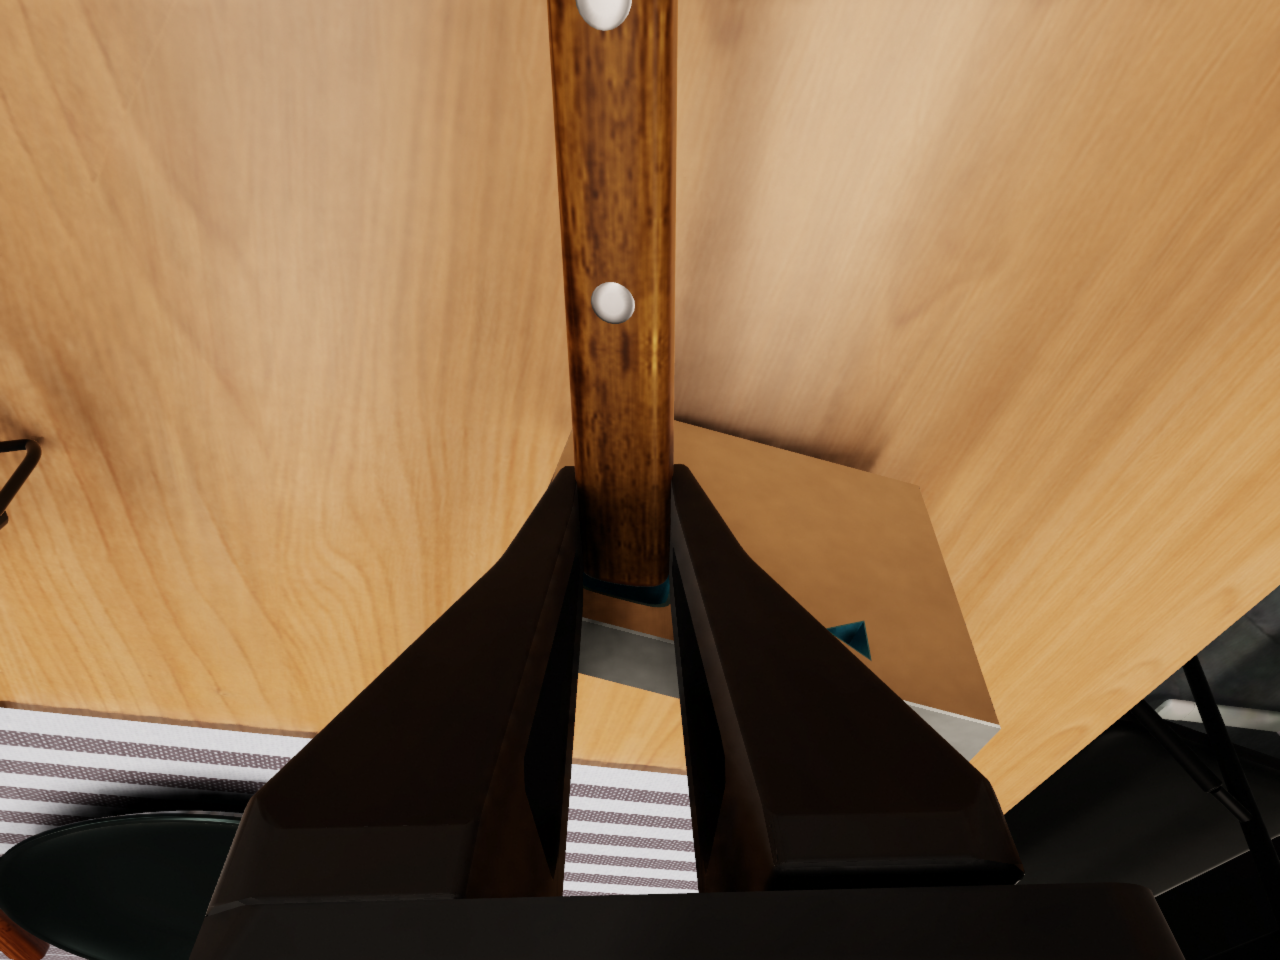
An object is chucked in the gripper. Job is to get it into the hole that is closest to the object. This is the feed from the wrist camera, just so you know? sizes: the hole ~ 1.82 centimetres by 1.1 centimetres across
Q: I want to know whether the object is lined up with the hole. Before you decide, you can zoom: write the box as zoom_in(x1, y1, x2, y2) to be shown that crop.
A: zoom_in(420, 300, 780, 660)
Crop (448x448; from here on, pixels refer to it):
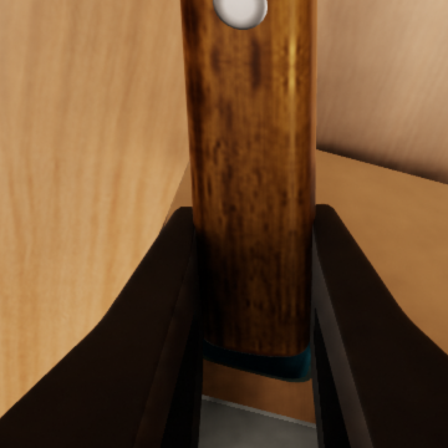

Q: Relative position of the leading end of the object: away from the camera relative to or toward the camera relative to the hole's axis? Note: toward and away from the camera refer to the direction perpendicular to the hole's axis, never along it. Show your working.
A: Leading end at (257, 340), hole at (254, 344)
Gap along the axis ≈ 2.7 mm
Pushed straight in, it lands at (254, 352)
Its miss has a component of 7.9 px toward the camera
Scale that way ≈ 4.56 px/mm
Offset = 7.9 / 4.56 = 1.7 mm
Final answer: Toward

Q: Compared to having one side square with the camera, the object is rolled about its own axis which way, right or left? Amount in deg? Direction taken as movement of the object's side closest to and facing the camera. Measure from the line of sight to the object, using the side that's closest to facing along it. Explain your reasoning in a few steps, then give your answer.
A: Across its leading end, its midline runs from (213, 334) to (303, 346)
Square to the camera, that would run from (211, 341) to (304, 339)
So it's rolled about 13° left
Final answer: Left, 13 degrees

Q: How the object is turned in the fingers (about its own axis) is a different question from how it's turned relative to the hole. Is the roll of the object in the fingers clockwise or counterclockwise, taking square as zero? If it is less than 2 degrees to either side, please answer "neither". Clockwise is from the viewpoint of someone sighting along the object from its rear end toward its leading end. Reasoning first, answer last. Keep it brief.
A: Across its leading end, its midline runs from (213, 334) to (303, 346)
Square in the fingers, that would run from (211, 341) to (304, 339)
So it's rolled about 12° clockwise
Final answer: Clockwise

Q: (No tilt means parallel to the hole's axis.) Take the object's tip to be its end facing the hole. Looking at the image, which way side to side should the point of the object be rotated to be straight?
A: Left

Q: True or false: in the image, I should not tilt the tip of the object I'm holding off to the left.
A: False

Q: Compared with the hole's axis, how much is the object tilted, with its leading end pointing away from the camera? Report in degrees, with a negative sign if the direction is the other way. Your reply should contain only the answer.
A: 3

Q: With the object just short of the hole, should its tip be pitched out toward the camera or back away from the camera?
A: Out toward the camera

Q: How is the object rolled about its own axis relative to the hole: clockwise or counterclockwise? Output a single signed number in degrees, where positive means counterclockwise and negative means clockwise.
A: -3

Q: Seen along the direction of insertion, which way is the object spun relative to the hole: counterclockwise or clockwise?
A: It's spun clockwise.
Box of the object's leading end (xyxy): [210, 318, 305, 363]
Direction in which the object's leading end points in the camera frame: [0.01, 0.78, 0.62]
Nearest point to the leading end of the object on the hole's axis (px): (258, 332)
